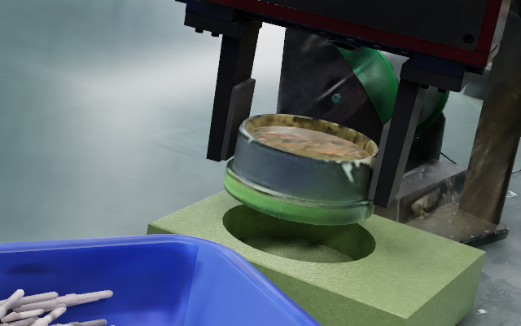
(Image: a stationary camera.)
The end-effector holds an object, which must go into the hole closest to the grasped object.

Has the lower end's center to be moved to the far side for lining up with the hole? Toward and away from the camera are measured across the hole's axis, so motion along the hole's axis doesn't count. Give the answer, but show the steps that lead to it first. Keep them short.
Lower end at [298, 197], hole at [299, 230]
Gap along the axis ≈ 13.8 mm
Pushed straight in, it lands at [293, 223]
Its miss has a component of 6.2 px to the far side
Scale that way ≈ 0.73 px/mm
Offset = 6.2 / 0.73 = 8.5 mm
Final answer: no
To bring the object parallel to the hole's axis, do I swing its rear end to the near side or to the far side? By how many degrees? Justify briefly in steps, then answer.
If it were straight, the object would be seen about 71° from end-on
It's seen about 71° from end-on
Its rear end leans 71 - 71 = 0°
Final answer: 0 degrees
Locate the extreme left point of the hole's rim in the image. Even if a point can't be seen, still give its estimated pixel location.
[222, 216]
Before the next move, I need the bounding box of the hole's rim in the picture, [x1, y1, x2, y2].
[223, 201, 375, 263]
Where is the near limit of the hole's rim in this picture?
[294, 259]
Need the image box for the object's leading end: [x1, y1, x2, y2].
[222, 169, 373, 227]
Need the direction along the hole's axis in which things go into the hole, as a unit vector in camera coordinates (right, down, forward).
[-0.16, 0.94, 0.31]
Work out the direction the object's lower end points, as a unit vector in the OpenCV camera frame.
[-0.17, 0.93, 0.31]
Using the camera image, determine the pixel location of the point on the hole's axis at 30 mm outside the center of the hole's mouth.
[309, 172]
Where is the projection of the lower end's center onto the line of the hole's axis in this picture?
[304, 204]
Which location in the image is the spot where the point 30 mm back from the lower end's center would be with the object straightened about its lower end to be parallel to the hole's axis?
[308, 138]
